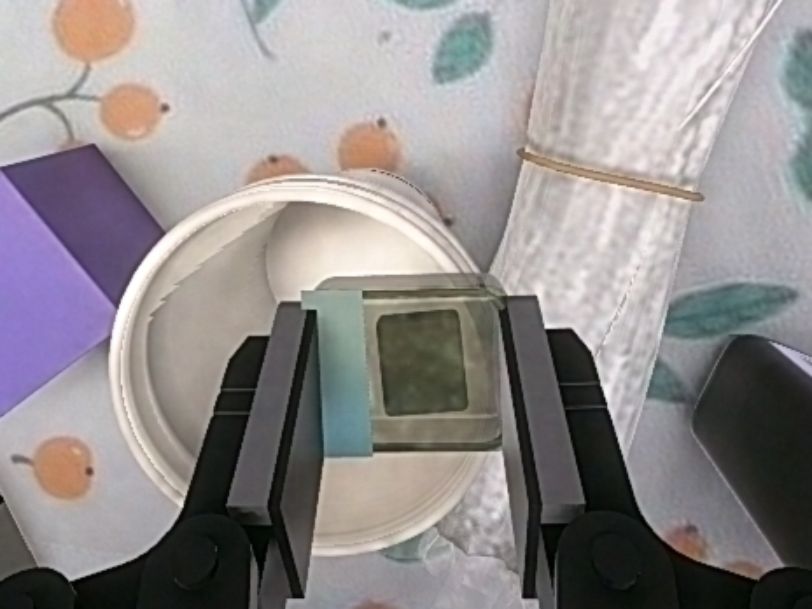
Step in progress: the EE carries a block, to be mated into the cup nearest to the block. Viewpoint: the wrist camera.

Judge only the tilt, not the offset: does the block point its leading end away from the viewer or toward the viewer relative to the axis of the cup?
away
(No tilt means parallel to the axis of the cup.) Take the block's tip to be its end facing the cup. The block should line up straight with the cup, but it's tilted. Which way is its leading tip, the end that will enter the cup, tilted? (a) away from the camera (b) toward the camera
a
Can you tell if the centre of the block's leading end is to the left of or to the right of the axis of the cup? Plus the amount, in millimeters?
18 mm right
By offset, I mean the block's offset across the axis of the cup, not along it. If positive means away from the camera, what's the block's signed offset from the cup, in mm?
-15 mm
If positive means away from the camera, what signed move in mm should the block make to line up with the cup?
+15 mm
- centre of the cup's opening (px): (302, 381)
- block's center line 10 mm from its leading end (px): (409, 364)
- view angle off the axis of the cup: 28.0 degrees
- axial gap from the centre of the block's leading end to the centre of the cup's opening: 3 mm
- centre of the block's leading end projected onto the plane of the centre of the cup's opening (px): (413, 339)
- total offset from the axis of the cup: 23 mm
